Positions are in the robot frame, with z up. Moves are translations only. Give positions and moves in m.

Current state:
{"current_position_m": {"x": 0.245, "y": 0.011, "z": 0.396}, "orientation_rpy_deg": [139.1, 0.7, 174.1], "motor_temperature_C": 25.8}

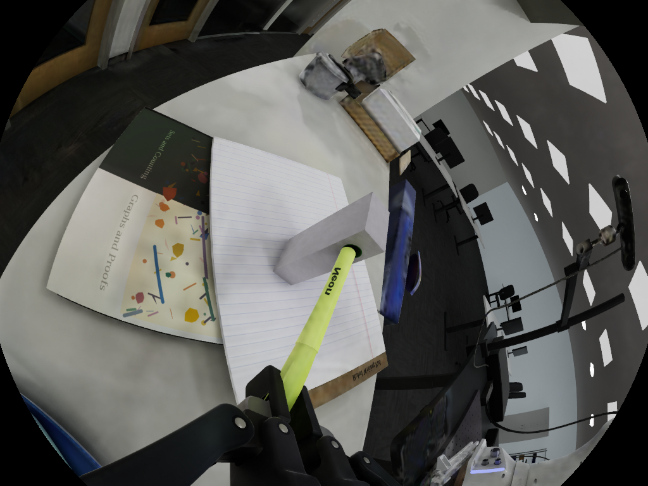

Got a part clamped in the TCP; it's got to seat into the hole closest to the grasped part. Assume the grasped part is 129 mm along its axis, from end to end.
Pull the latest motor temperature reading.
25.8 C

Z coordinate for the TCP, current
0.396 m
